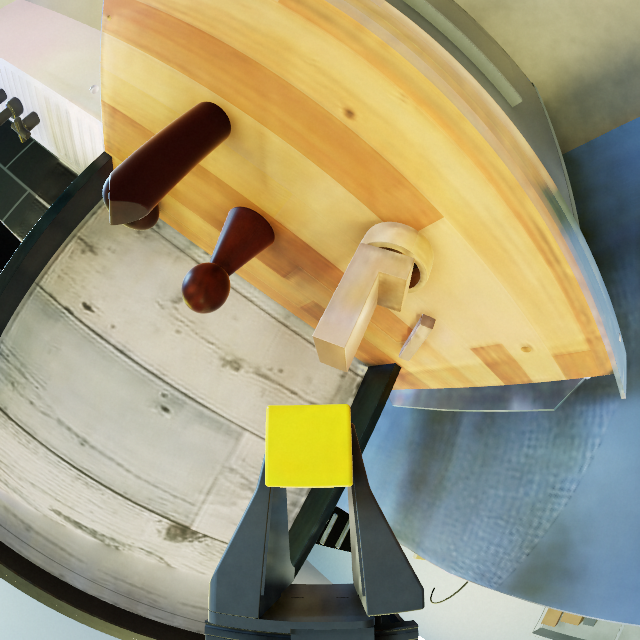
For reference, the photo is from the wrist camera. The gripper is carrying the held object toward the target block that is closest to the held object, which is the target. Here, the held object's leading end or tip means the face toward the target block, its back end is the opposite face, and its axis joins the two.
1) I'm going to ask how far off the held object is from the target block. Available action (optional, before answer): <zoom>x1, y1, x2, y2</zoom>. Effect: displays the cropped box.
<zoom>200, 330, 430, 560</zoom>
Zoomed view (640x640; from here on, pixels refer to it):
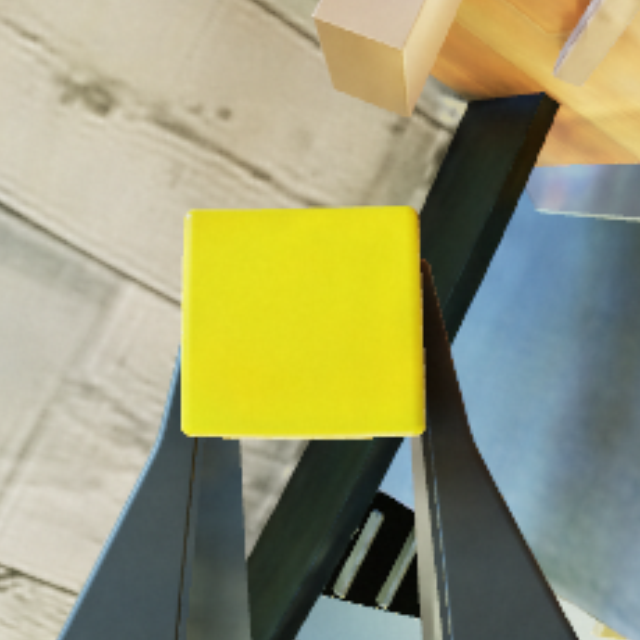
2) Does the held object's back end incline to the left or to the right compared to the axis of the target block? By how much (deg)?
26° right
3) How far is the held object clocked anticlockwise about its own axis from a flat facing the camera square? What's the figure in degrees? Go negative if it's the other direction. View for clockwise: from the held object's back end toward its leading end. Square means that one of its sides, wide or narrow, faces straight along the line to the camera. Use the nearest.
+4
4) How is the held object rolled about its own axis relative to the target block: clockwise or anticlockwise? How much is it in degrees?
5° clockwise
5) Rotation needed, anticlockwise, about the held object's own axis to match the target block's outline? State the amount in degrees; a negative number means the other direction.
+5
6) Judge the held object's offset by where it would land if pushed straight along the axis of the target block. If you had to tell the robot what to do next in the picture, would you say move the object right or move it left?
I'd say move it left.
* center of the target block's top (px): (365, 73)
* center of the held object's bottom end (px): (314, 240)
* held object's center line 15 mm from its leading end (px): (316, 337)
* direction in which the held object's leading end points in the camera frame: [-0.02, -0.90, 0.43]
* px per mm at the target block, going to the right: 6.1
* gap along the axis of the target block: 28 mm
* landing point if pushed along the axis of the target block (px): (389, 84)
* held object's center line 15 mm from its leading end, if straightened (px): (272, 327)
